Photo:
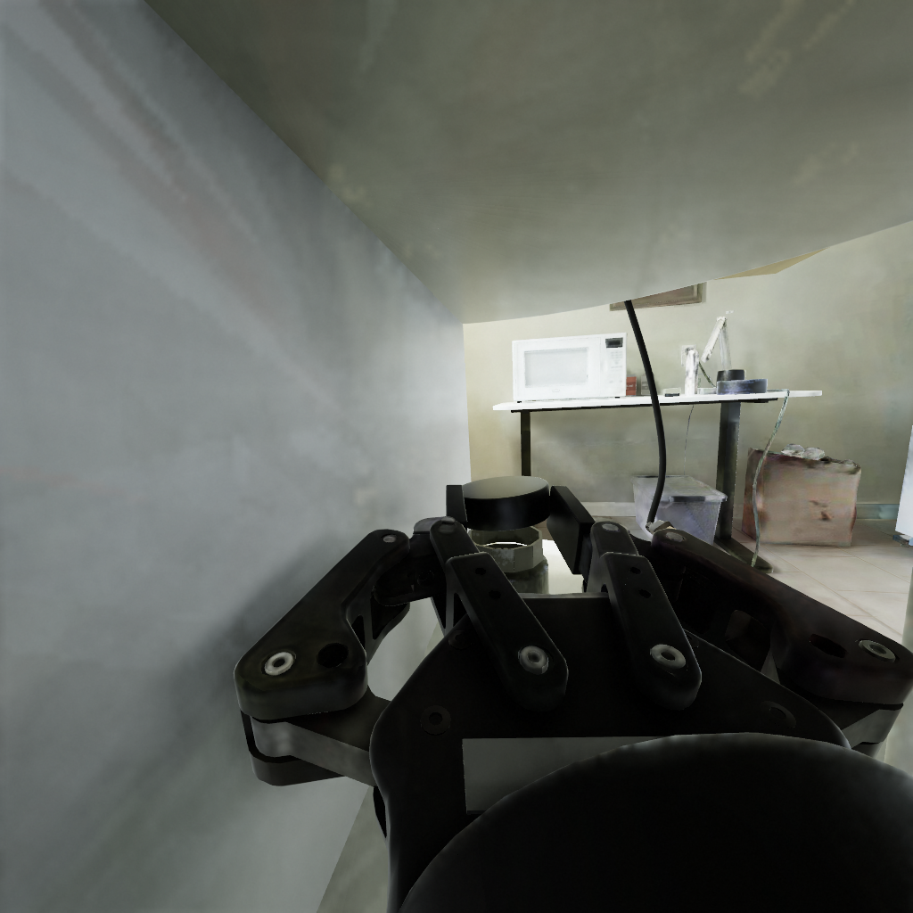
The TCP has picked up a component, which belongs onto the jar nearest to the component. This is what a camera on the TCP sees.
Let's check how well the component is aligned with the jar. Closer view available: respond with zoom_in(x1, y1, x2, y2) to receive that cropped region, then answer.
zoom_in(420, 460, 580, 620)
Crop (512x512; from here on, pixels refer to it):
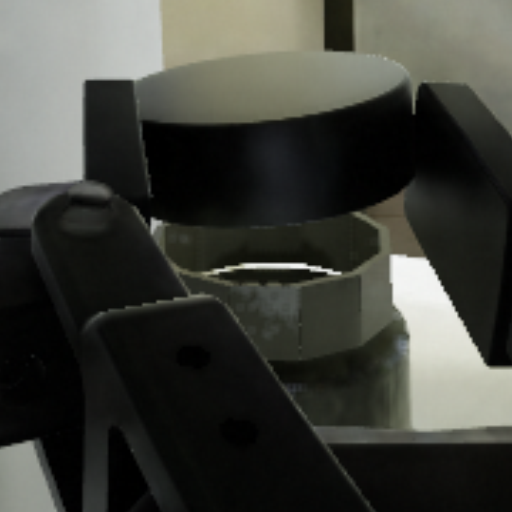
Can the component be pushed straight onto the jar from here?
Not yet. Swing the component's tail end 4.4° right, pivoting on its lower end. Shift the component 9.9 mm to the far side. Then slide it straight on.
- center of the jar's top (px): (268, 238)
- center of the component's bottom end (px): (265, 177)
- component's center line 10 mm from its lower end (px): (258, 112)
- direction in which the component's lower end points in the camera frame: [0.13, 0.98, 0.14]
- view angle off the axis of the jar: 69.0°
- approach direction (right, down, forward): [0.05, 0.99, 0.15]
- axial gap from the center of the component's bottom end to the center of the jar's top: 13.2 mm
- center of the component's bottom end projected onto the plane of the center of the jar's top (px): (268, 262)
